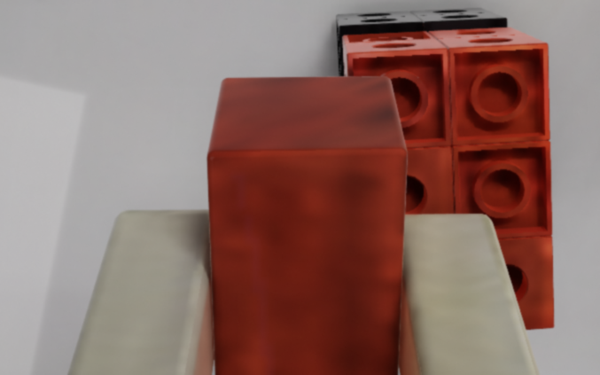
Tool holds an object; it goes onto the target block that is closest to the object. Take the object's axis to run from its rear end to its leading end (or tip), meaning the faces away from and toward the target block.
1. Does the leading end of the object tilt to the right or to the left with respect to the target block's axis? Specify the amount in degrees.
1° left

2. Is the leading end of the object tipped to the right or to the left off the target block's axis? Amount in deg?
1° left
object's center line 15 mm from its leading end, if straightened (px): (305, 259)
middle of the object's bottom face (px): (306, 233)

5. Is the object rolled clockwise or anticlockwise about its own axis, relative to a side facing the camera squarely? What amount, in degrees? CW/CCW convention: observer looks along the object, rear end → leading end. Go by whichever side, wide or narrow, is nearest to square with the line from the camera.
1° clockwise

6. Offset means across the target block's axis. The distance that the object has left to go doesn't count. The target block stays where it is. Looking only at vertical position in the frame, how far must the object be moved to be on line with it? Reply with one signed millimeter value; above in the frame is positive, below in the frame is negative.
+2.8 mm
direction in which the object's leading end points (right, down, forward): [-0.09, -0.38, 0.92]
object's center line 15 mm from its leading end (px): (306, 279)
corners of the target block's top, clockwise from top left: (345, 51), (550, 41), (556, 330), (359, 343)

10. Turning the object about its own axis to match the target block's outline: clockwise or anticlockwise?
anticlockwise

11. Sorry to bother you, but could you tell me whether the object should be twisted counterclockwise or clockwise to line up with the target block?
Counterclockwise

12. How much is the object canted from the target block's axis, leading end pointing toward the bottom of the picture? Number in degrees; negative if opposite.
-14
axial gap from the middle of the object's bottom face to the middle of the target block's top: 15.2 mm
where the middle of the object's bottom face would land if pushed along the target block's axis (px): (307, 211)
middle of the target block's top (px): (453, 194)
